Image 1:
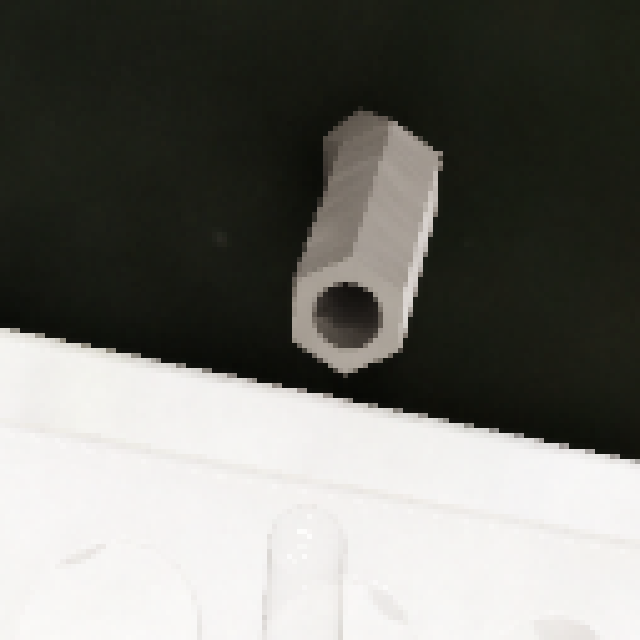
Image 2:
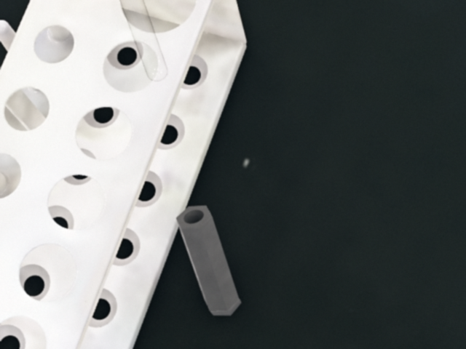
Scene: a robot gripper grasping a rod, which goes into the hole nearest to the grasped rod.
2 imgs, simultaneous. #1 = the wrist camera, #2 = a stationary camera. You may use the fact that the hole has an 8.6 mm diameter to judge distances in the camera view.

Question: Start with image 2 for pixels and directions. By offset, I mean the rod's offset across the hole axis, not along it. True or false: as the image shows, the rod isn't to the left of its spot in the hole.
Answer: True
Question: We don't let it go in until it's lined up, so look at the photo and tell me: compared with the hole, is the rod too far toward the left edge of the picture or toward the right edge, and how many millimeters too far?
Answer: Toward the right edge, 4 mm
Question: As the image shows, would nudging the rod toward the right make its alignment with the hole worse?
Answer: Yes
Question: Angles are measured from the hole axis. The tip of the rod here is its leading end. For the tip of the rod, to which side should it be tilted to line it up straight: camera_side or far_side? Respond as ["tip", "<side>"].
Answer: ["tip", "camera_side"]
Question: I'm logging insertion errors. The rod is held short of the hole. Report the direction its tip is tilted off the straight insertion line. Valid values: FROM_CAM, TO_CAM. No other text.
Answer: FROM_CAM
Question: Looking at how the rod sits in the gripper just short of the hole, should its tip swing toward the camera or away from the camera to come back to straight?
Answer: Its tip should swing 6° toward the camera.
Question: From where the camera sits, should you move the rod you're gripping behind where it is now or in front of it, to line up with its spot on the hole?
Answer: Behind
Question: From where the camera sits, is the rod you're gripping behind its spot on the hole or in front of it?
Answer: In front
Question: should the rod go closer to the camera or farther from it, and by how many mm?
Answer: farther from the camera, 6 mm
